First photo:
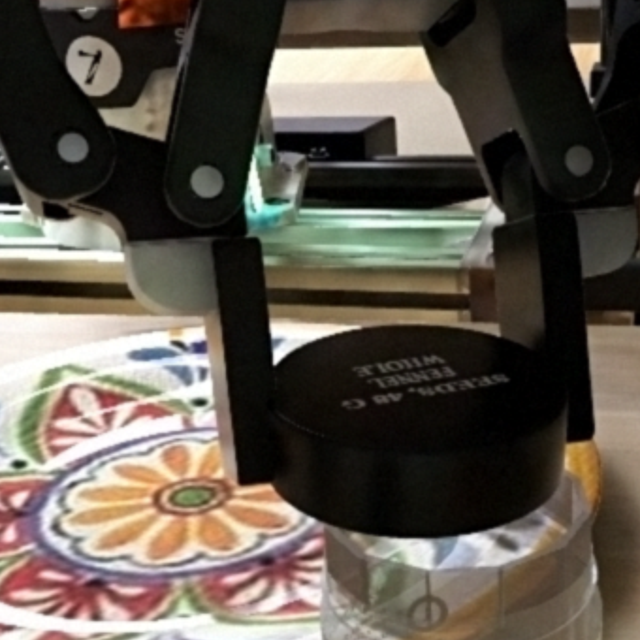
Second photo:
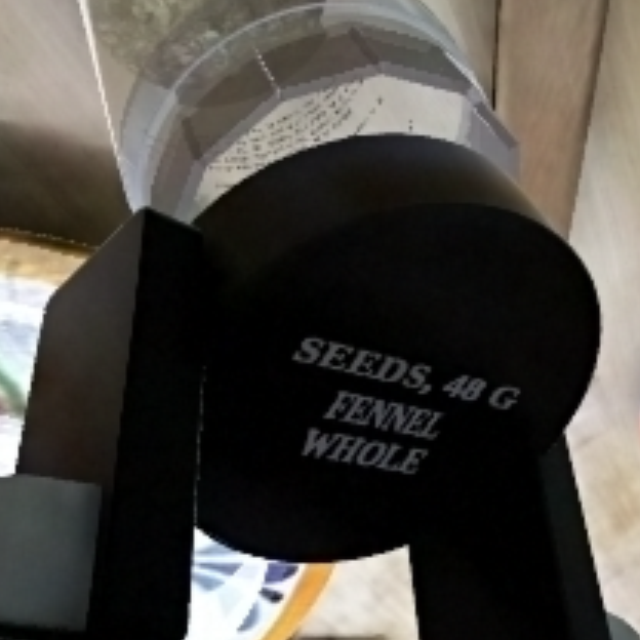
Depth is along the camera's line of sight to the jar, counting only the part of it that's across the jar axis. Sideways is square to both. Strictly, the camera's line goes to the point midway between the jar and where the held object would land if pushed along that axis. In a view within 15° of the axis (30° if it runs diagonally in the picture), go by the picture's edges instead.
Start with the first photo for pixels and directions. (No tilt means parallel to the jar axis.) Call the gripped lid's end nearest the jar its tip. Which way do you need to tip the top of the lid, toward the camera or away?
away

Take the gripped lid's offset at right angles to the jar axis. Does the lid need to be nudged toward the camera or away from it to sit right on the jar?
Toward it

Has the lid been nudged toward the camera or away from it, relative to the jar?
Away from it

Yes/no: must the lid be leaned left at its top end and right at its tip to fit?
yes

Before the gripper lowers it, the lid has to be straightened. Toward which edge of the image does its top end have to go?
Left

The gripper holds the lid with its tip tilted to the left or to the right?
The tip is tilted to the left.

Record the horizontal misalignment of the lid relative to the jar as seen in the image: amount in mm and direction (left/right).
6 mm left

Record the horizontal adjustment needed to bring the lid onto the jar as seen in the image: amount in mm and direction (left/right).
6 mm right

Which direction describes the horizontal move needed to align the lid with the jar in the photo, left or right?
Right
